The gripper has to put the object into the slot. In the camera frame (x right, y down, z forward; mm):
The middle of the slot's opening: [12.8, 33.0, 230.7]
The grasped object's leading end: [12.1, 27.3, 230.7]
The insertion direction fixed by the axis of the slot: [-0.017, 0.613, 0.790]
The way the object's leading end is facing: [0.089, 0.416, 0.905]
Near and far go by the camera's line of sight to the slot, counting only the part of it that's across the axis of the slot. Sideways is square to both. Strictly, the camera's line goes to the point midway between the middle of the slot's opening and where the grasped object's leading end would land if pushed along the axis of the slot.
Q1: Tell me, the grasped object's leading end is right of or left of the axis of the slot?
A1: left
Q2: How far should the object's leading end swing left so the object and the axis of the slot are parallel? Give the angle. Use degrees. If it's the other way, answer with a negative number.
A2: +4
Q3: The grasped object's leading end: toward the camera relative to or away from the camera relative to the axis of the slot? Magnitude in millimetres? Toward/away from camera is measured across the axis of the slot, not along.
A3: away, 4.3 mm
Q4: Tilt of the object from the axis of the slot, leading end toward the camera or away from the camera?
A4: away
